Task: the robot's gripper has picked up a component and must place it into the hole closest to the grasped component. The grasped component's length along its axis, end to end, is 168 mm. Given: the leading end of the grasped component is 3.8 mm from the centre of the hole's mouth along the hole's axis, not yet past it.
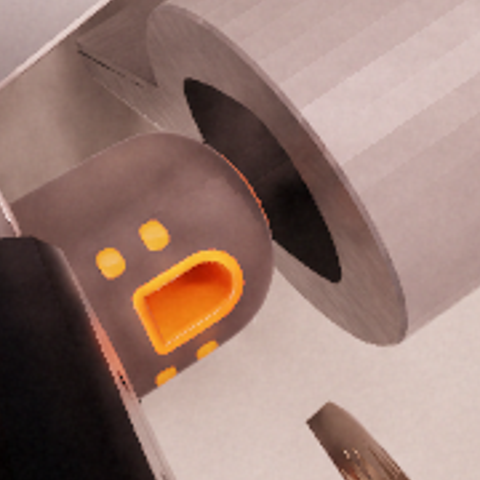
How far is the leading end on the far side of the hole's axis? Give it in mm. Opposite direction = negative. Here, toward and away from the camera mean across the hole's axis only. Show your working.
Leading end at [243, 191], hole at [257, 177]
Gap along the axis ≈ 3.8 mm
Pushed straight in, it lands at [264, 177]
Its miss has a component of 5.6 px nearer to the camera
Scale that way ≈ 1.81 px/mm
Offset = 5.6 / 1.81 = 3.1 mm
=> -3.1
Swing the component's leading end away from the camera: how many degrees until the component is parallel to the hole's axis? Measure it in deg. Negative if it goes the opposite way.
-7
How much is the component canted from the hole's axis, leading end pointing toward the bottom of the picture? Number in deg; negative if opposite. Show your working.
Leading end at [243, 191]
20 mm back along its center line: [130, 263]
If it were straight, that would be at [130, 267]
The difference has a component of 2.7 px toward the top of the picture
At about 7.12 px/mm, that's 2.7 / 7.12 = 0.4 mm
Its tail end leans asin(0.4 / 20) = 1° that way, so its leading end points toward the bottom of the picture
=> 1
